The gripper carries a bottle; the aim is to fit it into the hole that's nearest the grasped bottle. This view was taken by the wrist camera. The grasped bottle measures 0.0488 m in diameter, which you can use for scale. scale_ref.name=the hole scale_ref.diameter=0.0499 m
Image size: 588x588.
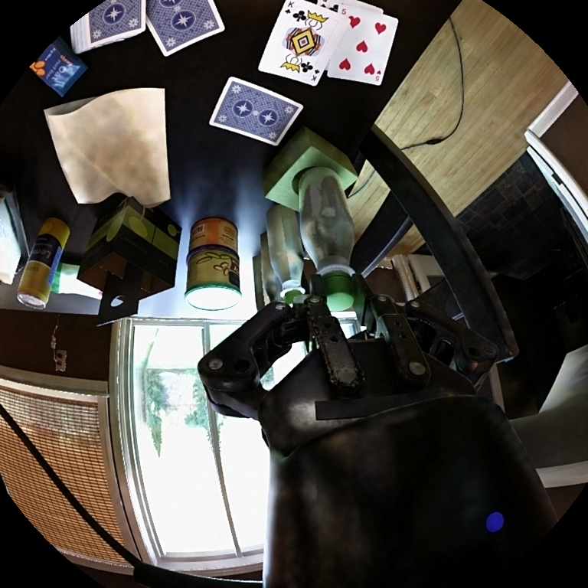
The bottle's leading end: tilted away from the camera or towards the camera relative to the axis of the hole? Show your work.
If it were straight, the bottle would be seen about 42° from end-on
It's seen about 28° from end-on
Its tail end leans 42 - 28 = 14° towards the camera, so its leading end points away from the camera
Final answer: Away
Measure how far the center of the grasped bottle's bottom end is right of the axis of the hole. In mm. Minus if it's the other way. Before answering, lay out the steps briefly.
Leading end at (320, 185), hole at (312, 182)
Gap along the axis ≈ 7.4 mm
Pushed straight in, it lands at (318, 181)
Its miss has a component of 6.2 px right
Scale that way ≈ 0.84 px/mm
Offset = 6.2 / 0.84 = 7.4 mm
Final answer: 7.4
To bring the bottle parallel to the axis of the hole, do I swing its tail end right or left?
Right
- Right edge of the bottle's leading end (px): (340, 180)
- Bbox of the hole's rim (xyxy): [291, 166, 333, 198]
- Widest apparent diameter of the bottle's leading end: 42 px
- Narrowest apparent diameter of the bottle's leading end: 36 px
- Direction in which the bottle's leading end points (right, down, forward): [0.00, -0.81, 0.59]
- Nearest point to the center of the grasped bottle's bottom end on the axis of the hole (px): (313, 186)
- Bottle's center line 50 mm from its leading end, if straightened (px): (330, 215)
